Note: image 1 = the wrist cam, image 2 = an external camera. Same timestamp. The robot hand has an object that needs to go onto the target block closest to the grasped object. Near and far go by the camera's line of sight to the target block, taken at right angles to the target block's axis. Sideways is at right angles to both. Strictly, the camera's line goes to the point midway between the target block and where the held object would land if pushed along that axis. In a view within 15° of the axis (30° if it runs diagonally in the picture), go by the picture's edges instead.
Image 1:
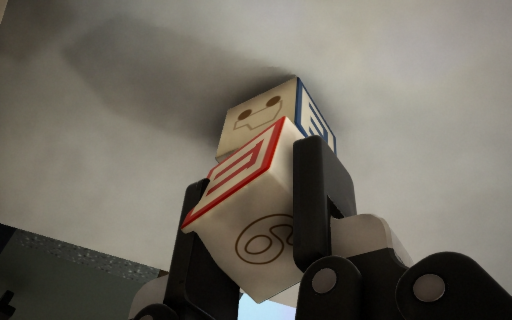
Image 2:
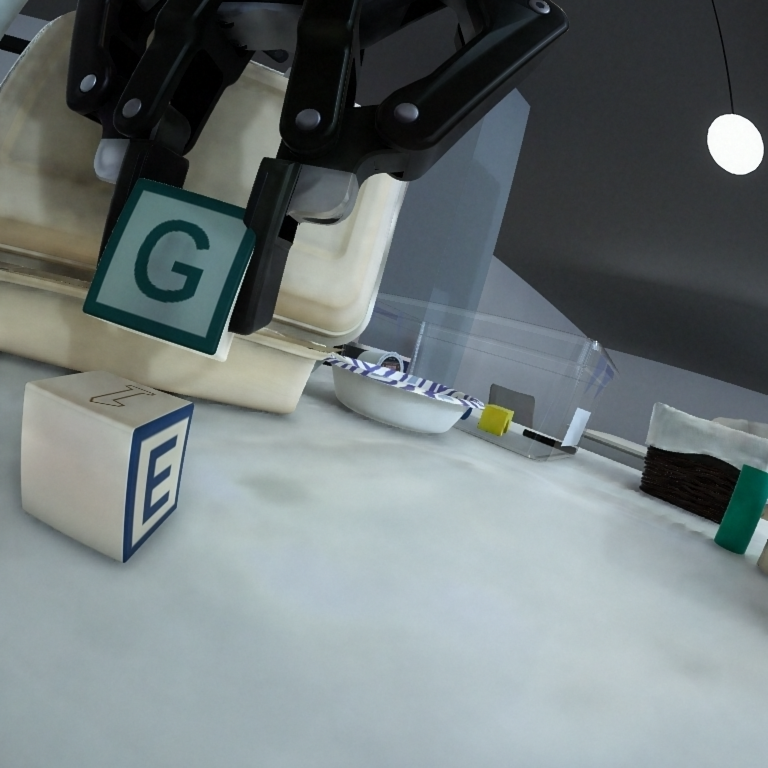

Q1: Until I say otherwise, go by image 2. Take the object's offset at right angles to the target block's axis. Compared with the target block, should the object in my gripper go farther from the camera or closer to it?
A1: It should go closer to the camera.

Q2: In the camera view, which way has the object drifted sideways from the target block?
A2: To the right

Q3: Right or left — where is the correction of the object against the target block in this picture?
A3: Left

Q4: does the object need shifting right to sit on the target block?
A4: no

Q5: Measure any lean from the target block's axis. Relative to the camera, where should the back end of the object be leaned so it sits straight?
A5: Toward the camera

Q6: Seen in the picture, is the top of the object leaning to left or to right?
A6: right

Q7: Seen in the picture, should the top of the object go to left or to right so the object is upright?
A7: left

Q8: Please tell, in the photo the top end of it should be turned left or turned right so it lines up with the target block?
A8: left
